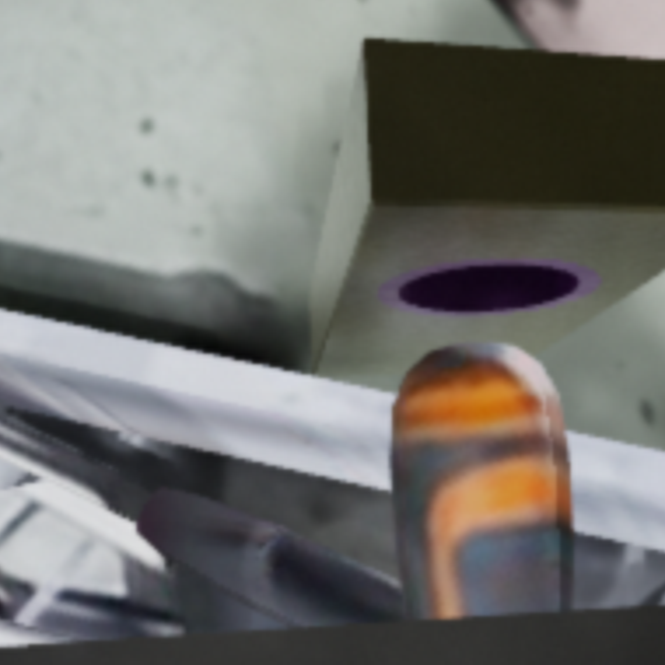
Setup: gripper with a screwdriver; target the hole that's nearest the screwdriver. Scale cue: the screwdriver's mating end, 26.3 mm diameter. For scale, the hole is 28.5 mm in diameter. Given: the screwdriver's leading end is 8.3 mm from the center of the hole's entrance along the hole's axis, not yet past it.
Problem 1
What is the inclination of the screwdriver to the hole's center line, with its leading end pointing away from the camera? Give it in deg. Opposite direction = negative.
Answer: -7
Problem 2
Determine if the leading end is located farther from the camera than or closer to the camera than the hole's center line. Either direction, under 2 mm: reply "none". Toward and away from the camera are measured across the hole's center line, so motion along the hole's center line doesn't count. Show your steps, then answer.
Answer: Leading end at (472, 343), hole at (488, 290)
Gap along the axis ≈ 8.3 mm
Pushed straight in, it lands at (469, 291)
Its miss has a component of 0.0 px farther from the camera
Scale that way ≈ 1.61 px/mm
Offset = 0.0 / 1.61 = 0.0 mm
=> none
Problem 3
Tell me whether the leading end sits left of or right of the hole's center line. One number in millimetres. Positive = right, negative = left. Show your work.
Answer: Leading end at (472, 343), hole at (488, 290)
Gap along the axis ≈ 8.3 mm
Pushed straight in, it lands at (469, 291)
Its miss has a component of 19.8 px left
Scale that way ≈ 6.34 px/mm
Offset = 19.8 / 6.34 = 3.1 mm
=> -3.1
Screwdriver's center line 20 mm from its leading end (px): (480, 471)
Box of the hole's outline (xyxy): [397, 264, 580, 312]
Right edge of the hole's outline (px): (579, 284)
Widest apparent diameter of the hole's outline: 183 px
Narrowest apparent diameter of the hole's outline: 47 px
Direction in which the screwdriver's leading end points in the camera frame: [-0.06, -1.00, 0.04]
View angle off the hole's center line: 75°
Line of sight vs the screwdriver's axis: 85°
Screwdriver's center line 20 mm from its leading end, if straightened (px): (480, 471)
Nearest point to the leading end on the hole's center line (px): (492, 342)
